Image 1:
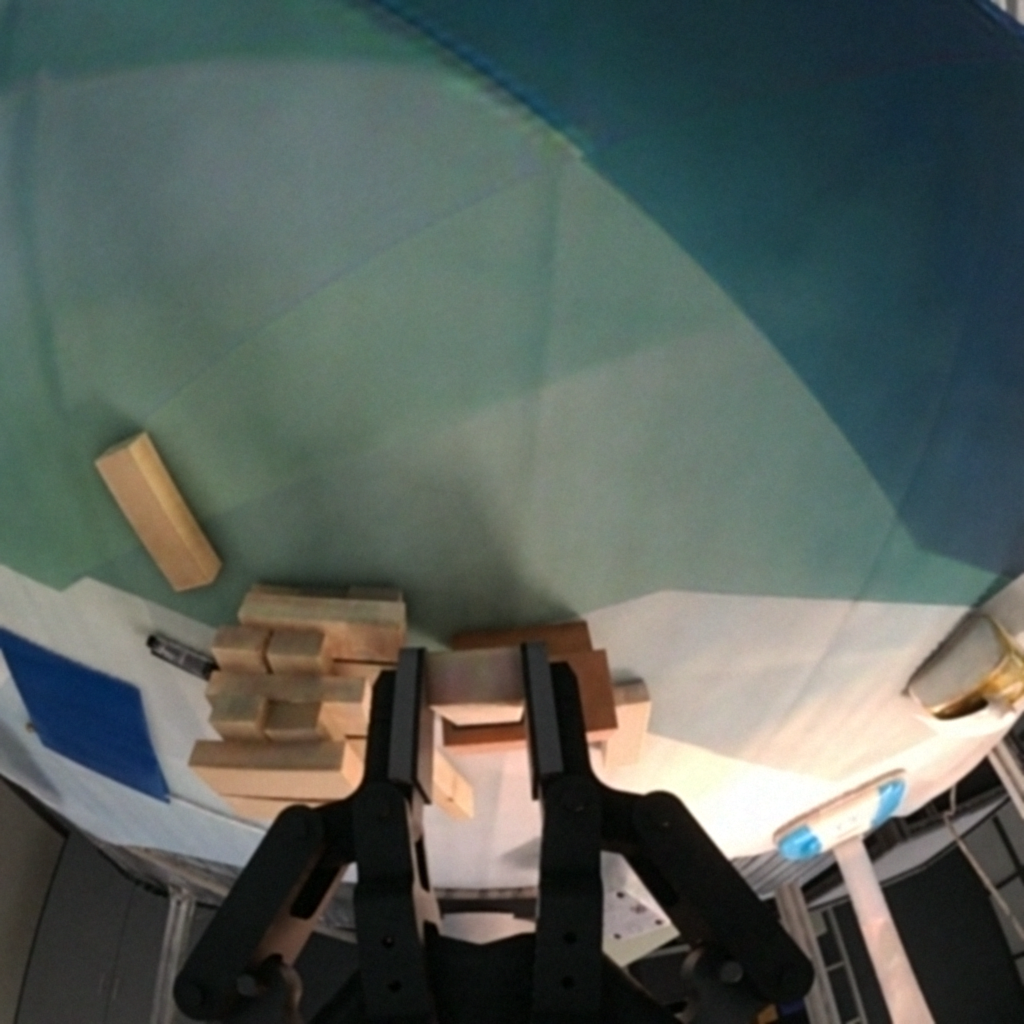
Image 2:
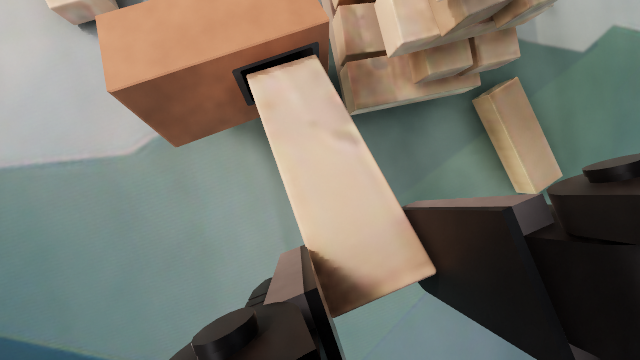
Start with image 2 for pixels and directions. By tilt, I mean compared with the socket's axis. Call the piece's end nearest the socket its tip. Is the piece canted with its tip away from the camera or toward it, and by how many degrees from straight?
Tip away from the camera, 6°
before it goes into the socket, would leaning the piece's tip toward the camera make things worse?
no
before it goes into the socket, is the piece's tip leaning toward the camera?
no
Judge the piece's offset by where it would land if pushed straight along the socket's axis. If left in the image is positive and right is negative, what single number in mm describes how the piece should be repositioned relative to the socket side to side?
+1 mm
